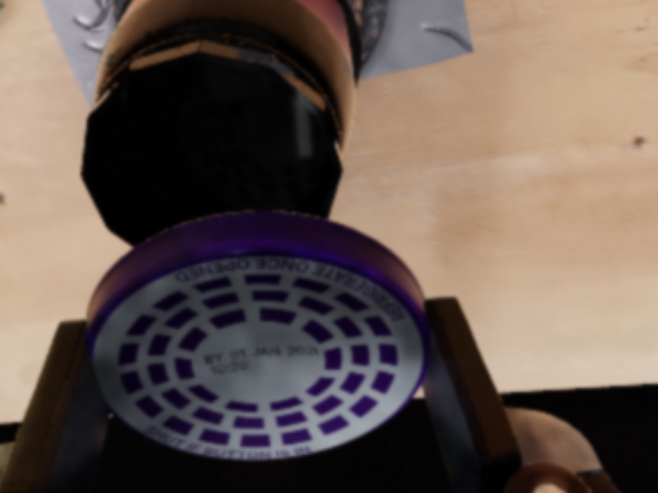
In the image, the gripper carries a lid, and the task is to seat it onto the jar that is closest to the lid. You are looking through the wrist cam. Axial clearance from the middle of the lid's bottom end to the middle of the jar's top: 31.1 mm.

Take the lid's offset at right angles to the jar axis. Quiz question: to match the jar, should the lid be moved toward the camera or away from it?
Toward it

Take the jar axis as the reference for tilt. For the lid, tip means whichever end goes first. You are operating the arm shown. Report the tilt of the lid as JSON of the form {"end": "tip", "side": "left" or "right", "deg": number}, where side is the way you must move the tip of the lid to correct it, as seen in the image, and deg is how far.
{"end": "tip", "side": "right", "deg": 5}

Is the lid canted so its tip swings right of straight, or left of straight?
Left

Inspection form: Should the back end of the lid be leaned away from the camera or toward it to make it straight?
The back end should be leaned 8° toward the camera.

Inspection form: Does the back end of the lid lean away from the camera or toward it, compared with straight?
The back end leans 8° away from the camera.

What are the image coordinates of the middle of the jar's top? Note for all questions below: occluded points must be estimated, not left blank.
(210, 173)

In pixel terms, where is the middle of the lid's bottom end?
(258, 332)

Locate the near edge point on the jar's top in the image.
(223, 53)

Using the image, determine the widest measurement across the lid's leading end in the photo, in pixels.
341 px

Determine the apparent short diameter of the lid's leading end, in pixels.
216 px

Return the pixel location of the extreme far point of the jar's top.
(199, 276)

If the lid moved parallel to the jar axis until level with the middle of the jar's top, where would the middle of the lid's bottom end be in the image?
(264, 234)

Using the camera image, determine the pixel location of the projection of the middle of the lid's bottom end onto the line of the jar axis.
(191, 262)
